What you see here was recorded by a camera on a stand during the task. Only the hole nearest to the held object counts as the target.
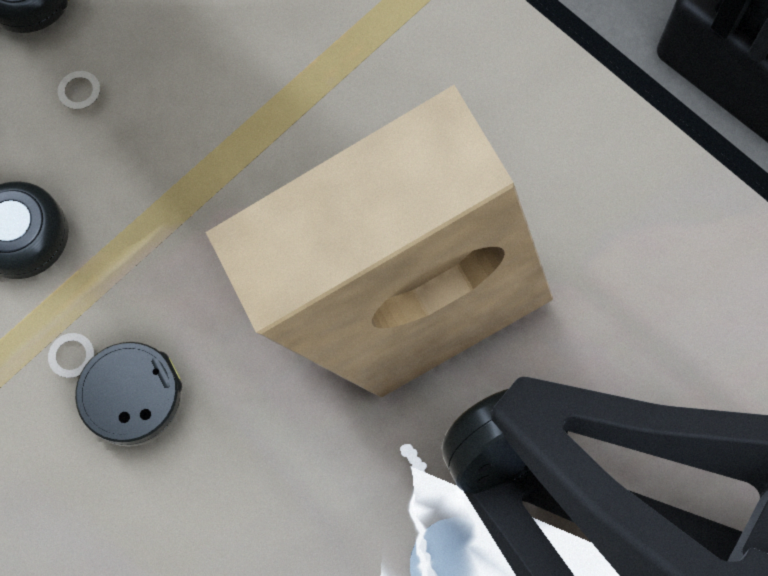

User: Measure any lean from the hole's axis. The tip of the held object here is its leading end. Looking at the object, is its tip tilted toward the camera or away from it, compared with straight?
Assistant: away

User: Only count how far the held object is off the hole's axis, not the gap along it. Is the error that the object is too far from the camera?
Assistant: Yes

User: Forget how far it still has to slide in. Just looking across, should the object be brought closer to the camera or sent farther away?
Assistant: closer

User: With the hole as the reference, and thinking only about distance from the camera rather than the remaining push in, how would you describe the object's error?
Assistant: Further from the camera than the target

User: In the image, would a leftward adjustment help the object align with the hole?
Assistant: No

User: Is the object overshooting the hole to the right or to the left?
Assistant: left

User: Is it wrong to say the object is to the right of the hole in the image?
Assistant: Yes
